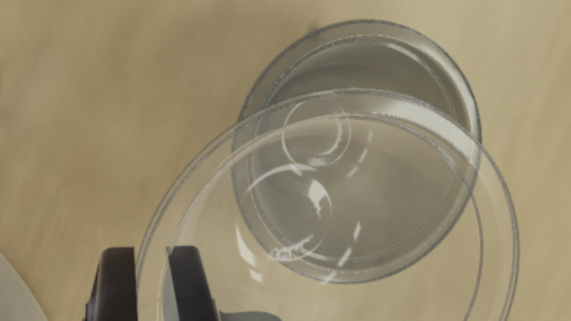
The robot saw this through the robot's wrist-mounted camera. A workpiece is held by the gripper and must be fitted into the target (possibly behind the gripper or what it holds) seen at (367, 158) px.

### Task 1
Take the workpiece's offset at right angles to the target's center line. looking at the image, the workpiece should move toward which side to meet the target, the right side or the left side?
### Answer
the right side

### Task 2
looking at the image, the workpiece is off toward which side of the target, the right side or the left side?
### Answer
the left side

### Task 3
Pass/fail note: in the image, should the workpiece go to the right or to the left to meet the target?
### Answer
To the right

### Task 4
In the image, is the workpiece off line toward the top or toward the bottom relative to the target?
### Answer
Toward the bottom
